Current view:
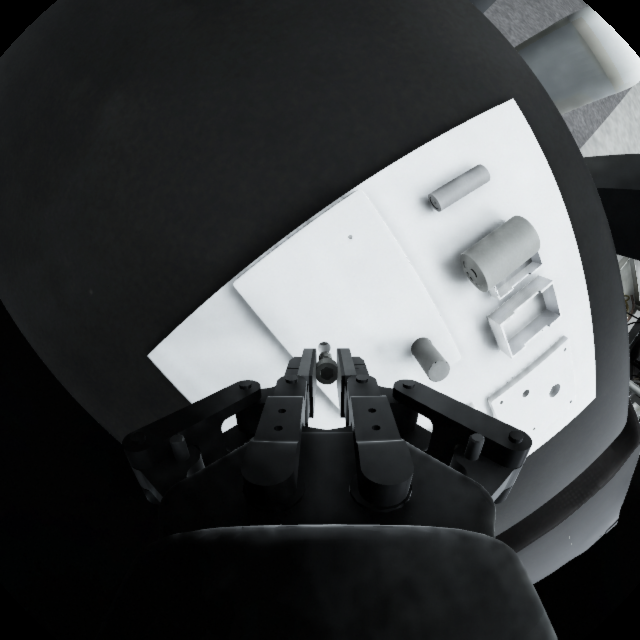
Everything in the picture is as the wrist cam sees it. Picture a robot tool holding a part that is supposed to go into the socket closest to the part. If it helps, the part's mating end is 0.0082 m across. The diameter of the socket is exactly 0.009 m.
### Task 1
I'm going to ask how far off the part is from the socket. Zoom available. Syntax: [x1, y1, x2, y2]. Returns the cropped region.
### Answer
[260, 290, 360, 390]
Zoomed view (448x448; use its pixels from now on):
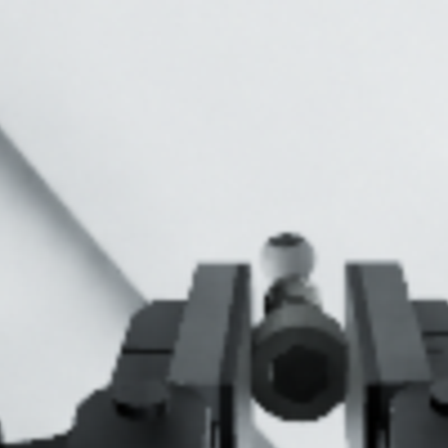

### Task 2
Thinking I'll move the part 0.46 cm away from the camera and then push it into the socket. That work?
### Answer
No. Tilt the part's back end 9.4 deg away from the camera, pivoting on its leading end. Then make that move, and slide it straight in.
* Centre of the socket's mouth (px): [286, 259]
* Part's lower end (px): [292, 301]
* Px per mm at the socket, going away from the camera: 5.7
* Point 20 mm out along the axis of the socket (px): [290, 319]
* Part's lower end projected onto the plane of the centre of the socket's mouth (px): [287, 233]
